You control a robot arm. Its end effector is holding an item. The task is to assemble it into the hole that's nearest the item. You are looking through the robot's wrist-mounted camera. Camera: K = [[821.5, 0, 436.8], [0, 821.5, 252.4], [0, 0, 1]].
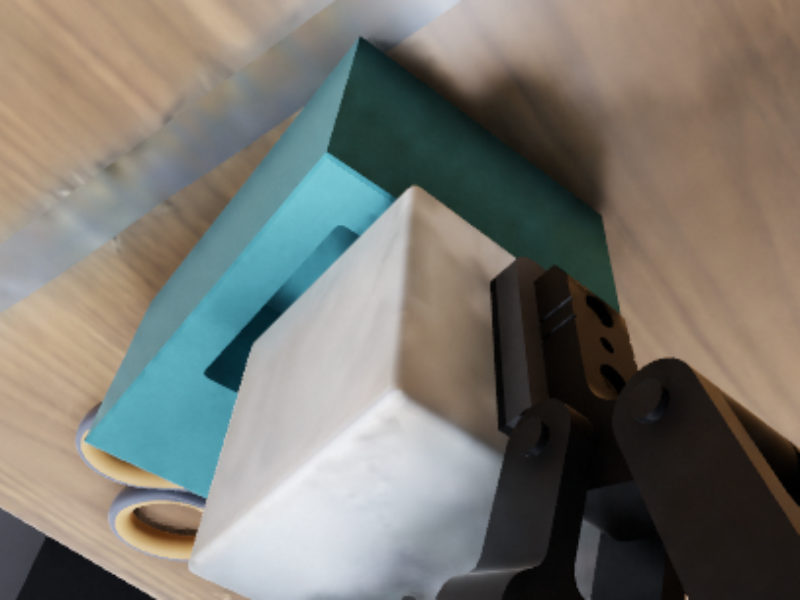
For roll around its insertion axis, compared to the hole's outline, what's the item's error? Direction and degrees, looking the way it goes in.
Clockwise 2°

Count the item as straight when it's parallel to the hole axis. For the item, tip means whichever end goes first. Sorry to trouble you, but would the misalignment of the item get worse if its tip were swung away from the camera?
Yes

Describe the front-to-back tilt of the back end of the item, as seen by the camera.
Leaning toward the camera

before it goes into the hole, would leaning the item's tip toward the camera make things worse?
no

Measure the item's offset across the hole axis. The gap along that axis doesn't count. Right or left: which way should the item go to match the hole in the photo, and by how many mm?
Left, 12 mm

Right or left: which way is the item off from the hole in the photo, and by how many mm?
Right, 12 mm

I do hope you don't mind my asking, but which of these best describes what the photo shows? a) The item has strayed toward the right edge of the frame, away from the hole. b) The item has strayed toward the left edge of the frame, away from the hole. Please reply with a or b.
a

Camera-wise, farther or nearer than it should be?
Nearer
